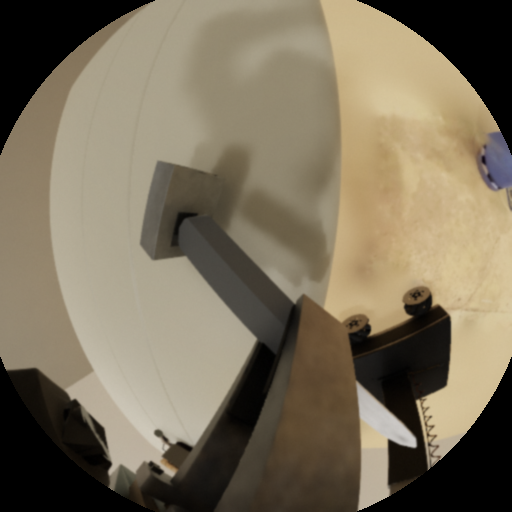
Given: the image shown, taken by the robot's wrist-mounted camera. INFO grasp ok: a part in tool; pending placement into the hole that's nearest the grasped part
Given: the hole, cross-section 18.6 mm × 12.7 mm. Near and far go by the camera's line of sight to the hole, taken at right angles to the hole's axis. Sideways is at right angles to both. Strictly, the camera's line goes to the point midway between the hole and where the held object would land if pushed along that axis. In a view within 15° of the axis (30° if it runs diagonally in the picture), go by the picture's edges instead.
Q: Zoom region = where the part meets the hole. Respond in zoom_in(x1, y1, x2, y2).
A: zoom_in(160, 160, 340, 340)
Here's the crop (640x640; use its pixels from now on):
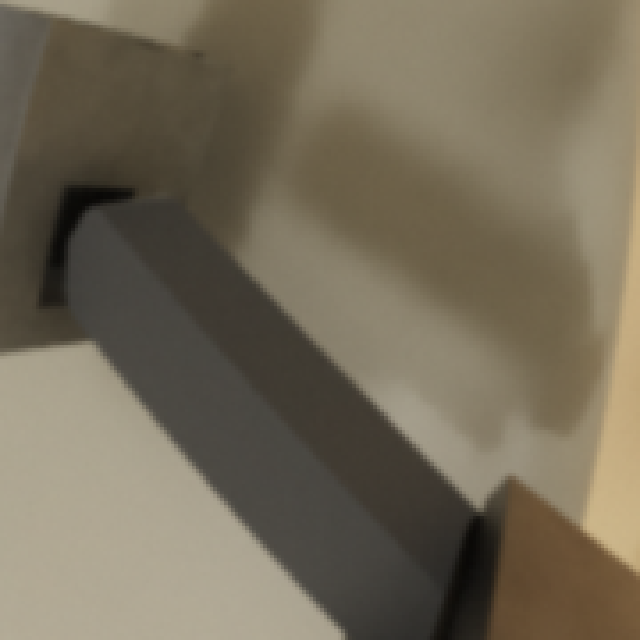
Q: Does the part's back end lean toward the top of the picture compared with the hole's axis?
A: No
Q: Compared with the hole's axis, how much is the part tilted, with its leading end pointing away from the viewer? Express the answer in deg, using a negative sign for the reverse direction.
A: -9
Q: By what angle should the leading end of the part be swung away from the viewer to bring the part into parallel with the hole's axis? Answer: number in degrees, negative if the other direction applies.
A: 9
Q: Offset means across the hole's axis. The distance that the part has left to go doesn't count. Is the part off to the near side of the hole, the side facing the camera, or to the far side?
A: near
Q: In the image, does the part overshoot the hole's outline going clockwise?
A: No.
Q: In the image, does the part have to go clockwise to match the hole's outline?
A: Yes.
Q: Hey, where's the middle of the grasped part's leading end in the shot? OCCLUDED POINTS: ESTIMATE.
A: [103, 235]
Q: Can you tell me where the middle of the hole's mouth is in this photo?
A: [85, 247]
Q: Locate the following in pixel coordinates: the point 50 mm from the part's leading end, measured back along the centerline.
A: [350, 512]
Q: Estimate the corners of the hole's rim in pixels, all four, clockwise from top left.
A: [64, 185], [135, 189], [104, 302], [36, 308]
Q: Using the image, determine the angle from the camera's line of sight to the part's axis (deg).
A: 52 degrees
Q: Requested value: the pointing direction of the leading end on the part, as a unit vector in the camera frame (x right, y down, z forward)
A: [-0.68, -0.67, 0.30]
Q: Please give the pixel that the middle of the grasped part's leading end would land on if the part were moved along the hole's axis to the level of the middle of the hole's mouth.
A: [87, 223]
